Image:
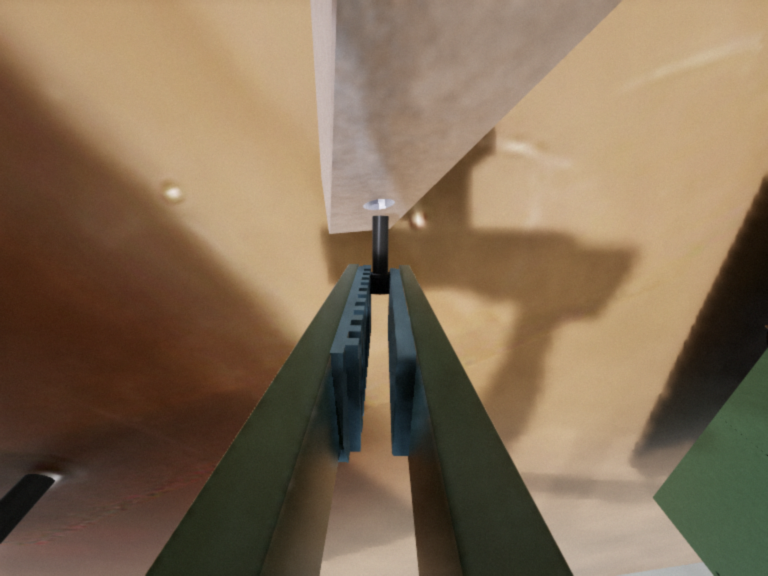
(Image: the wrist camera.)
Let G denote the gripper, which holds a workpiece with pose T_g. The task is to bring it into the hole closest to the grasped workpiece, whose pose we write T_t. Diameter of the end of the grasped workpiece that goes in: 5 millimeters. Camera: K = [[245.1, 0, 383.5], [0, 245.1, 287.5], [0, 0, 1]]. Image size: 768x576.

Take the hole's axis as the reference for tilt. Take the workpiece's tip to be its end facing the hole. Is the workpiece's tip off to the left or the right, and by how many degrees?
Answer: The right, 8°
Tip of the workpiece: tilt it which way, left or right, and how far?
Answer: 8° to the left
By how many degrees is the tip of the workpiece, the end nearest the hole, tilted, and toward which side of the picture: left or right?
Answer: 8° to the right
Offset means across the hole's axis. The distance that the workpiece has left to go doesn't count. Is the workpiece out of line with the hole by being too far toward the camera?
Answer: Yes
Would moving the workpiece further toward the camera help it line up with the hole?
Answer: No
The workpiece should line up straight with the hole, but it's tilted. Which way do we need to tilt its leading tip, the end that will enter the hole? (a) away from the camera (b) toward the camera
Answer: a
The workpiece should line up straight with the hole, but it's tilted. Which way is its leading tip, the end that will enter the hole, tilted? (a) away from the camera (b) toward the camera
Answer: b
